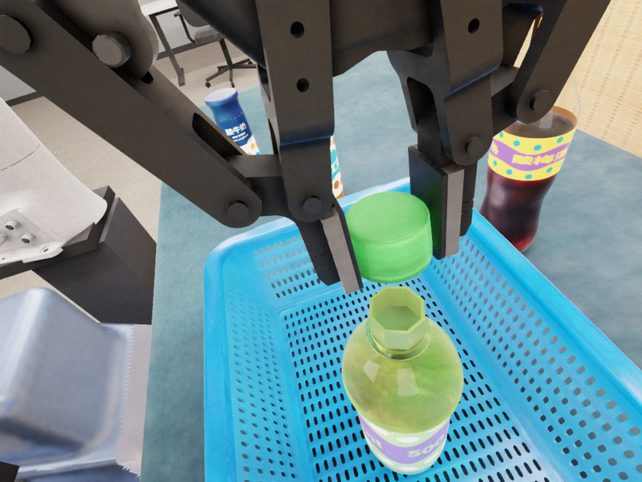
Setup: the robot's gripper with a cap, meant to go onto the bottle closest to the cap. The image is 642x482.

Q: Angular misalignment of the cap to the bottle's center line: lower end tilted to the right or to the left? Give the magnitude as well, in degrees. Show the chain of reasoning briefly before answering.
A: Lower end at (389, 252)
10 mm back along its center line: (386, 232)
If it were straight, that would be at (388, 233)
The difference has a component of 1.2 px to the left
At about 2.87 px/mm, that's 1.2 / 2.87 = 0.4 mm
Its upper end leans asin(0.4 / 10) = 2° that way, so its lower end points to the right
So: 2° right

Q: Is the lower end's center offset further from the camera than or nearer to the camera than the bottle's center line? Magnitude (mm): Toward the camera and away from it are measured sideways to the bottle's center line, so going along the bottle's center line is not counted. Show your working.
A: Lower end at (389, 252), bottle at (396, 308)
Gap along the axis ≈ 32.1 mm
Pushed straight on, it lands at (392, 300)
Its miss has a component of 8.6 px further from the camera
Scale that way ≈ 1.96 px/mm
Offset = 8.6 / 1.96 = 4.4 mm
So: 4.4 mm further

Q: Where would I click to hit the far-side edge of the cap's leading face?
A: (387, 225)

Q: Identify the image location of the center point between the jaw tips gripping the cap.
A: (388, 246)

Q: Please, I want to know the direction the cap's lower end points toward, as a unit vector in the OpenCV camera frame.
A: [0.23, 0.72, 0.65]

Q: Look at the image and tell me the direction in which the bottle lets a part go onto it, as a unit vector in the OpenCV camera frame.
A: [0.19, 0.68, 0.70]

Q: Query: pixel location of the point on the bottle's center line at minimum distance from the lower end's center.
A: (393, 261)
